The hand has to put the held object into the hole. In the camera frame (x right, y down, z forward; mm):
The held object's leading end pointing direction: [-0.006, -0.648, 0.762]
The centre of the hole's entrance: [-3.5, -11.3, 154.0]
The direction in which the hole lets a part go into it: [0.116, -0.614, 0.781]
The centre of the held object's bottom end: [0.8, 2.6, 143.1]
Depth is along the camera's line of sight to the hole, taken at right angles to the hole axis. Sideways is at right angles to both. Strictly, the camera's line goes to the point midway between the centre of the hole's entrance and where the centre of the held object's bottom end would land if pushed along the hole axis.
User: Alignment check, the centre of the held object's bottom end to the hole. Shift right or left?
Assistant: Left
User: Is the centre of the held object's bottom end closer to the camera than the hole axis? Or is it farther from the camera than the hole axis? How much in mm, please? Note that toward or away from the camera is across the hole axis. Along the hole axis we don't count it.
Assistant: 3.1 mm farther
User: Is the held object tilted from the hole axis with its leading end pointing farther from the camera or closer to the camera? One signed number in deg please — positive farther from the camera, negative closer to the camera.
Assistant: -1
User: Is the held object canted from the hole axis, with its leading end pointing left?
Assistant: Yes
